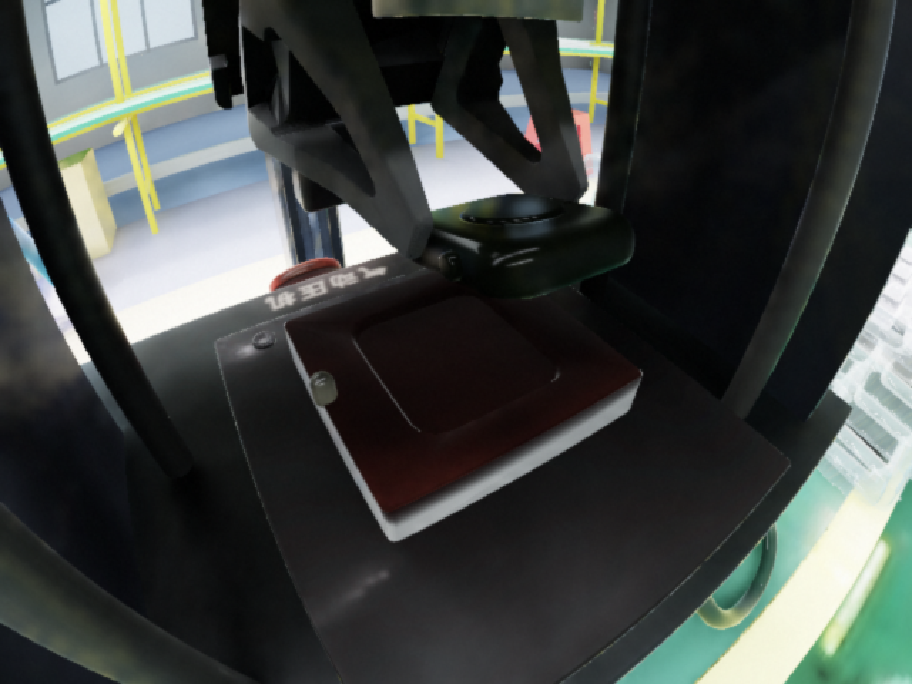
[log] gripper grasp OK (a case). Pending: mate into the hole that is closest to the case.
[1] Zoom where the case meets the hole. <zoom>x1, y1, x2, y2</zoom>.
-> <zoom>290, 70, 800, 580</zoom>
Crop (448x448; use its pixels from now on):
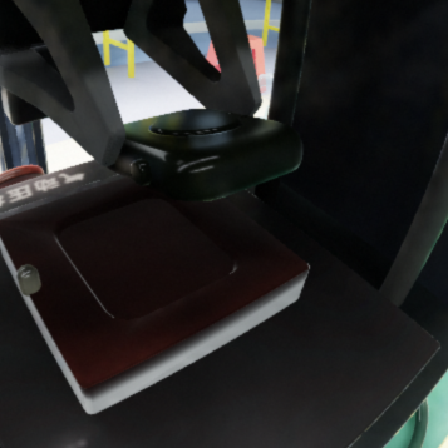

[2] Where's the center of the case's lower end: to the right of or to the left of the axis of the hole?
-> right

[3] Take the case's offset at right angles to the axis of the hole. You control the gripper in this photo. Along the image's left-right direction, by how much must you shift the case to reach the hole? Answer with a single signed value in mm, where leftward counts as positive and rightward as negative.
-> +15 mm

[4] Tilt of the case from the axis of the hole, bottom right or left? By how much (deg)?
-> 8° right

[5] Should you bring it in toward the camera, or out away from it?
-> Out away from it

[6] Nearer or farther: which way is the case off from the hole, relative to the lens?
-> Nearer

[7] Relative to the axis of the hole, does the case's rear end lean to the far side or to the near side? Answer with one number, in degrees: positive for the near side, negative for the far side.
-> -11

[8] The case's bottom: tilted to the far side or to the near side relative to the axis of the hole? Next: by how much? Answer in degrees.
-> 11° to the near side

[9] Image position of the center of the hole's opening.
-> (142, 242)

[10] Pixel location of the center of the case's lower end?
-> (198, 163)

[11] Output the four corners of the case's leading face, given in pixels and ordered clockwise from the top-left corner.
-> (93, 164), (203, 134), (315, 166), (190, 214)

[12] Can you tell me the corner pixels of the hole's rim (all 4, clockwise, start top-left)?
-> (44, 224), (160, 184), (252, 262), (116, 328)

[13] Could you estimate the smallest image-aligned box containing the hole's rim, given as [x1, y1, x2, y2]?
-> [44, 184, 252, 328]

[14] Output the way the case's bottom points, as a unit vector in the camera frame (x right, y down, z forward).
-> [0.12, 0.87, 0.48]

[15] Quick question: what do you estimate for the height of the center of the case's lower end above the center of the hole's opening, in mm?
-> 35

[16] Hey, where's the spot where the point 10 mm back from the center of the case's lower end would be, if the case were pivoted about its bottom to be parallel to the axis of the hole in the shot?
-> (201, 128)

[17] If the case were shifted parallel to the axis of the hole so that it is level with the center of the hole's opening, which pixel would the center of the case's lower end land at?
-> (189, 264)

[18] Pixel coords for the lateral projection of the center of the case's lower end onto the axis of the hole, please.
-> (142, 145)
